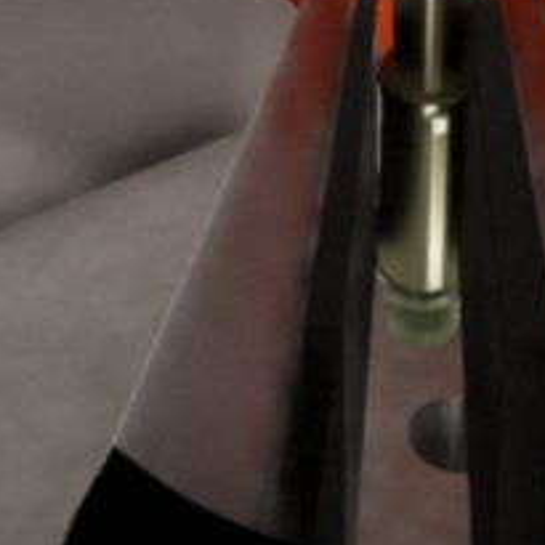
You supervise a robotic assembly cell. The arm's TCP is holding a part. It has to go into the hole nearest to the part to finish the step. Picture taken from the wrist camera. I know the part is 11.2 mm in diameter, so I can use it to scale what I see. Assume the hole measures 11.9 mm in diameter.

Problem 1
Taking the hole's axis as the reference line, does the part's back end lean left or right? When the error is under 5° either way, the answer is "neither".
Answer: neither

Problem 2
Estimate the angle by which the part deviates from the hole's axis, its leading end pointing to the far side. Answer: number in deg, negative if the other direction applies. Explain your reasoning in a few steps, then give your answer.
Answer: If it were straight, the part would be seen about 48° from end-on
It's seen about 31° from end-on
Its back end leans 48 - 31 = 17° to the near side, so its leading end points to the far side
Answer: 17

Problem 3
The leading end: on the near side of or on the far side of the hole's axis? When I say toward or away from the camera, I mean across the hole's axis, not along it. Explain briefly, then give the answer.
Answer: Leading end at (421, 316), hole at (455, 434)
Gap along the axis ≈ 21.1 mm
Pushed straight in, it lands at (414, 448)
Its miss has a component of 18.5 px to the near side
Scale that way ≈ 6.41 px/mm
Offset = 18.5 / 6.41 = 2.9 mm
Answer: near side

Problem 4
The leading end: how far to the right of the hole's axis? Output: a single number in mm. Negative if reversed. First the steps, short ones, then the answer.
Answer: Leading end at (421, 316), hole at (455, 434)
Gap along the axis ≈ 21.1 mm
Pushed straight in, it lands at (414, 448)
Its miss has a component of 40.7 px left
Scale that way ≈ 8.19 px/mm
Offset = 40.7 / 8.19 = 5.0 mm
Answer: -5.0
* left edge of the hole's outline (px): (407, 428)
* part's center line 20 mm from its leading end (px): (424, 211)
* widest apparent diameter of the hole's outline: 97 px
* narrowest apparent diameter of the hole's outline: 74 px
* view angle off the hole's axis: 42°
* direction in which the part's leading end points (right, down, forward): [0.05, 0.71, 0.70]
